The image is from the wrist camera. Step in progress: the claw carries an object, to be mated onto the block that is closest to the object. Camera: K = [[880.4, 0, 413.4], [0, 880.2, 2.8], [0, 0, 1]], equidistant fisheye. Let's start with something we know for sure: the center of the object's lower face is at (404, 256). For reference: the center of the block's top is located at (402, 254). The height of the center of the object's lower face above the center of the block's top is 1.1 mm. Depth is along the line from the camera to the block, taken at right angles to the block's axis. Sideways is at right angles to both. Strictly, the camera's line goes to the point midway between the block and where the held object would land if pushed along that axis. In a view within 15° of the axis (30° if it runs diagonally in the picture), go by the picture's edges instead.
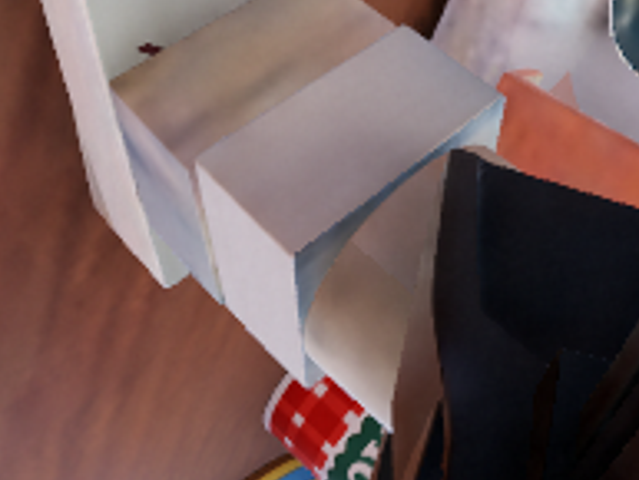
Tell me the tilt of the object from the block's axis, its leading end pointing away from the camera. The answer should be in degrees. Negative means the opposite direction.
-1
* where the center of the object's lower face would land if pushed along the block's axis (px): (396, 249)
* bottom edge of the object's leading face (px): (313, 358)
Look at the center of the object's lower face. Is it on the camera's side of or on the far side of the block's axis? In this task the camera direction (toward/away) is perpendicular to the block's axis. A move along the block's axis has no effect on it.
camera's side
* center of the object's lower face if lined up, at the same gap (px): (409, 261)
